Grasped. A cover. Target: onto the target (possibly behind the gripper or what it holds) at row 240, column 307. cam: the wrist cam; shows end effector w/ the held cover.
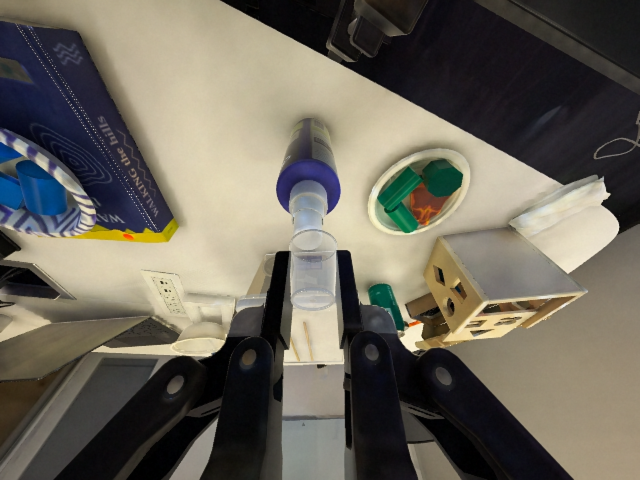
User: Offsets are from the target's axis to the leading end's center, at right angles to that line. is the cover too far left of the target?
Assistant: no
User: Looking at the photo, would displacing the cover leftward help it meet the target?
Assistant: Yes
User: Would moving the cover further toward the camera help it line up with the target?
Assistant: No
